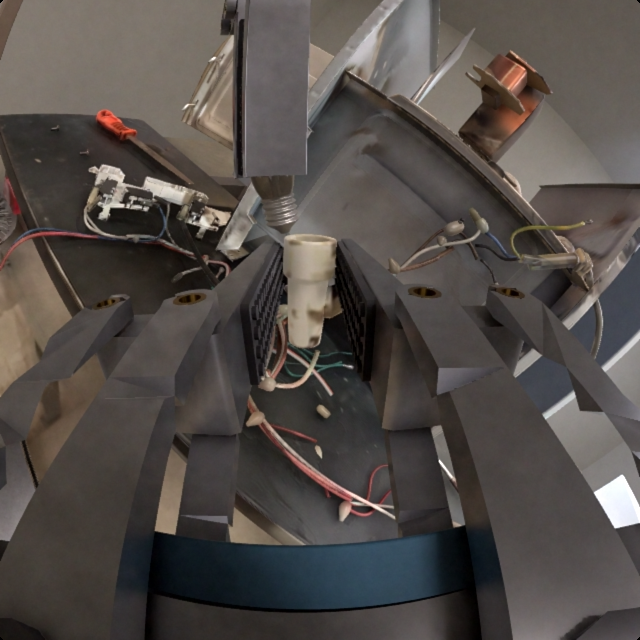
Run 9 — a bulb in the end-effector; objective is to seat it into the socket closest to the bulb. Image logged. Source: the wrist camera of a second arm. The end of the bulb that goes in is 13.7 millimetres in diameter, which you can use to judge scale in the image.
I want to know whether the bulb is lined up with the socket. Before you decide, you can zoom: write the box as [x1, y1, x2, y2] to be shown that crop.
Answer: [200, 140, 360, 300]
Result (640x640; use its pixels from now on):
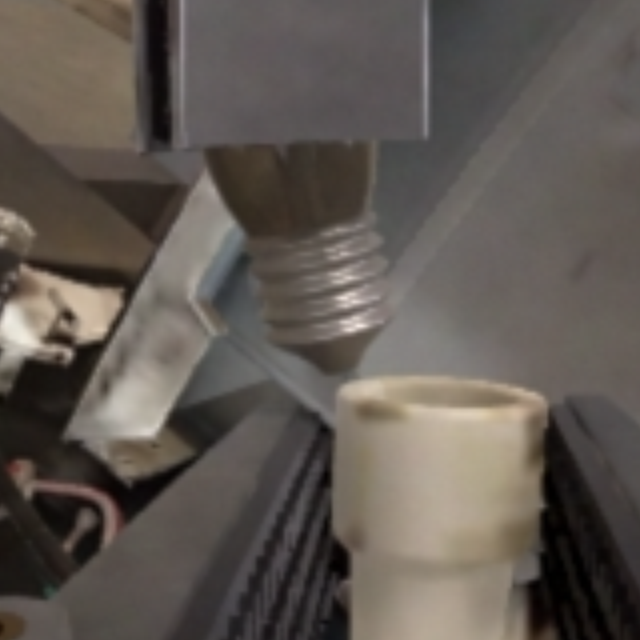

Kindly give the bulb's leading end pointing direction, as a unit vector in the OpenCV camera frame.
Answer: [0.18, 0.84, 0.51]

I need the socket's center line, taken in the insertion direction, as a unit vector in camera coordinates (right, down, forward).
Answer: [-0.07, 0.91, 0.42]

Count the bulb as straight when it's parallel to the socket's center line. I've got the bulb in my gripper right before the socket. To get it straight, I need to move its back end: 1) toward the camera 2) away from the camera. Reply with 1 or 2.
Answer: 2

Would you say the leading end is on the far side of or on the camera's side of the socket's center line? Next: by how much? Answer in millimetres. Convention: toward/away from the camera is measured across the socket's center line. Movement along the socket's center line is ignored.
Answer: Hard to tell from this view: somewhere between 7.0 mm to the camera's side and 4.0 mm to the far side. I'd look again from closer, or from another side.

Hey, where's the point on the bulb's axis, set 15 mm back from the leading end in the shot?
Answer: [309, 230]

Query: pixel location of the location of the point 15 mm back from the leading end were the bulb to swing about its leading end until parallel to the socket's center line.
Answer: [349, 225]

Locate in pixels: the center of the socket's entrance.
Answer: [442, 392]

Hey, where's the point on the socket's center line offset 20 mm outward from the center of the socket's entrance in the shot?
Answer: [455, 197]

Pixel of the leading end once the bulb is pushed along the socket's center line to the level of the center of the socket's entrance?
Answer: [341, 385]

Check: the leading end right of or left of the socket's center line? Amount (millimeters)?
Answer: 10.4 mm left

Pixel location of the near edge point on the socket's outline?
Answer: [445, 405]

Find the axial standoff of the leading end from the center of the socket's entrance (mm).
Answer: 1.6

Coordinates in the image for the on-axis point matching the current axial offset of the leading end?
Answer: [443, 377]

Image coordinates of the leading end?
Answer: [341, 370]

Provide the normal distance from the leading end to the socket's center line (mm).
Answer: 10.4
